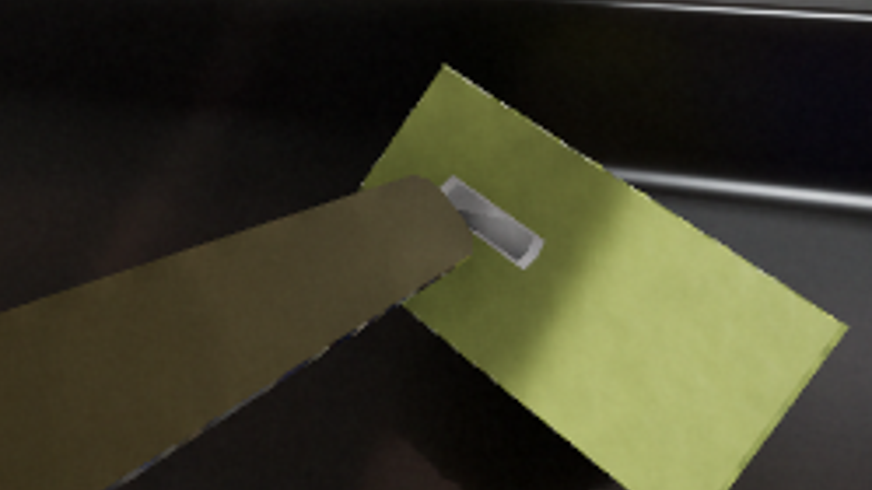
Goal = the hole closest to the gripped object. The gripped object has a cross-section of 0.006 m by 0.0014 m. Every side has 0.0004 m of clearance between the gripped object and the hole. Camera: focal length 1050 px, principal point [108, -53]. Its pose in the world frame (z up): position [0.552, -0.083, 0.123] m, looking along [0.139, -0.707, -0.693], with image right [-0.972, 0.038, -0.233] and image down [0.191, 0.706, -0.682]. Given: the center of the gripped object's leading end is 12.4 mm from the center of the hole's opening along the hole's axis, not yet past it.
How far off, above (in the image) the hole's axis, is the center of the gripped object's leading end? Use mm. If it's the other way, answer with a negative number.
0.0

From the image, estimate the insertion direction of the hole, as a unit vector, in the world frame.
[-0.32, -0.39, -0.86]

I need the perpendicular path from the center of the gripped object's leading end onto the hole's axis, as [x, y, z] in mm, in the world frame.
[0.0, 0.1, 0.0]

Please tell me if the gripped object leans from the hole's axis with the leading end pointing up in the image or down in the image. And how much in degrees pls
Up, 10 degrees

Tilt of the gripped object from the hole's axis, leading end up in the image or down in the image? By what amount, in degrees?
Up, 10 degrees

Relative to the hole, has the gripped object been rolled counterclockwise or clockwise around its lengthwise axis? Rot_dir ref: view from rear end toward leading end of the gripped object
Clockwise

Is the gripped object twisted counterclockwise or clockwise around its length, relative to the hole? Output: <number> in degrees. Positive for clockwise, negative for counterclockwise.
19
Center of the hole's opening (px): [487, 221]
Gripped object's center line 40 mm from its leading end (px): [101, 378]
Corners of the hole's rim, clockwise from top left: [456, 180], [536, 238], [519, 263], [439, 204]
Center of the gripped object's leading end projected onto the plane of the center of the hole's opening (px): [486, 220]
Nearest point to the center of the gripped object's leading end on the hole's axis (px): [447, 213]
